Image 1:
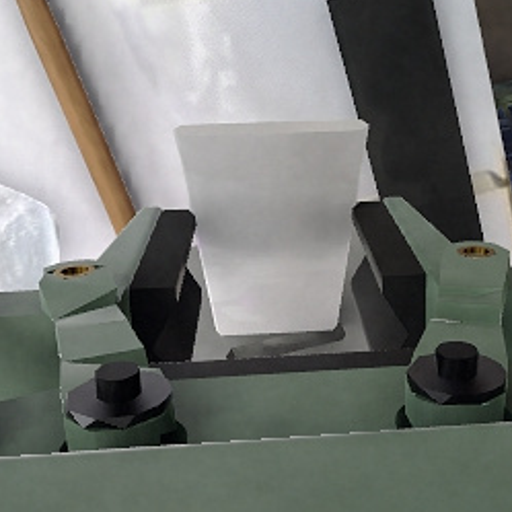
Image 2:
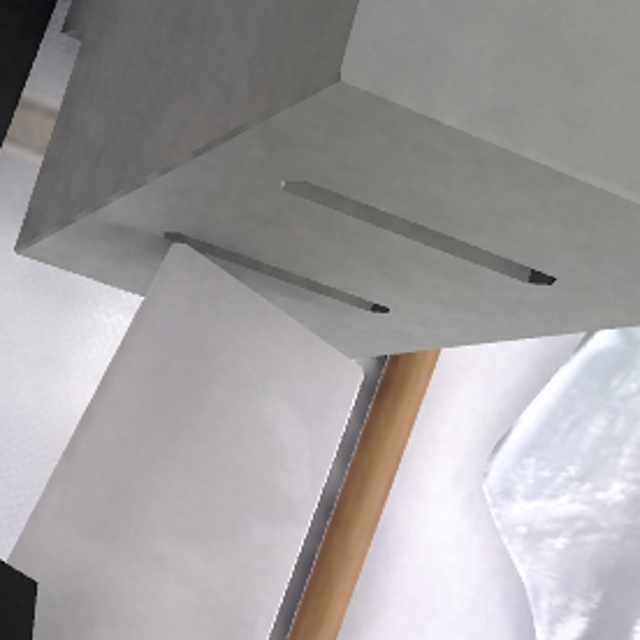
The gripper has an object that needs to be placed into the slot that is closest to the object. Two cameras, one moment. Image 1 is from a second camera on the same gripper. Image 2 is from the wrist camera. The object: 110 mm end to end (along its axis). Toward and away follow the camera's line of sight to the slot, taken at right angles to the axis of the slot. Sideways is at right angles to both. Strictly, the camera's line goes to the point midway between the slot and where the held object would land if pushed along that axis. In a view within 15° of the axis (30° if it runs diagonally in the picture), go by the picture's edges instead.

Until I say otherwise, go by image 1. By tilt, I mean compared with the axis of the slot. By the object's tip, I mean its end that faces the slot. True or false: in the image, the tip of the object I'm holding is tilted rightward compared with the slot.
False

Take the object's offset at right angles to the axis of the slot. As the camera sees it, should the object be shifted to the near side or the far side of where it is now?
the near side

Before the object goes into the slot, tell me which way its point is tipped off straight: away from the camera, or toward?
Away

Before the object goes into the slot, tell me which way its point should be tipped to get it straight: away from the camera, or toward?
Toward

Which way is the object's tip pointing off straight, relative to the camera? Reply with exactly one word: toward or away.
away
